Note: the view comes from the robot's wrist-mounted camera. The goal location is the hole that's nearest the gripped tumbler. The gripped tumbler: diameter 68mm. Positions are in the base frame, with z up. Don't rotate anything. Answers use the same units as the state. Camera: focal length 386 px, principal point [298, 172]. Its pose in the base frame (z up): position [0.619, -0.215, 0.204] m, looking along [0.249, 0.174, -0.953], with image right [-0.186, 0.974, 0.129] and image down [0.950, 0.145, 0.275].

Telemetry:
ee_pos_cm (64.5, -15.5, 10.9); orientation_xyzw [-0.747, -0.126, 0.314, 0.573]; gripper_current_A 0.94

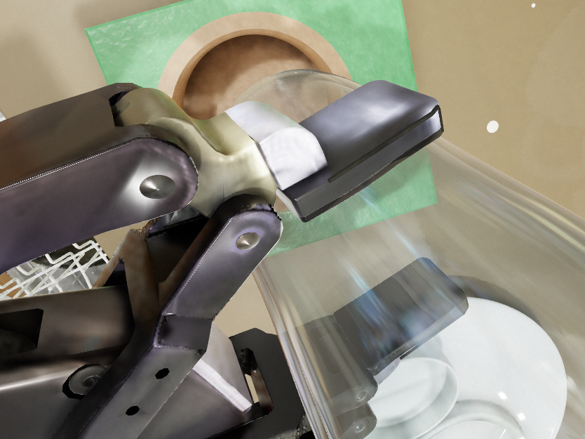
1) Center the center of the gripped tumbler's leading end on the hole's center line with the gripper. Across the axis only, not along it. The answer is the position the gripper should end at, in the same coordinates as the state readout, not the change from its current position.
(63.8, -16.9, 10.9)
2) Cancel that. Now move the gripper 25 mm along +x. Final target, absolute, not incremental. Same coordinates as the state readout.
(67.0, -15.5, 10.9)
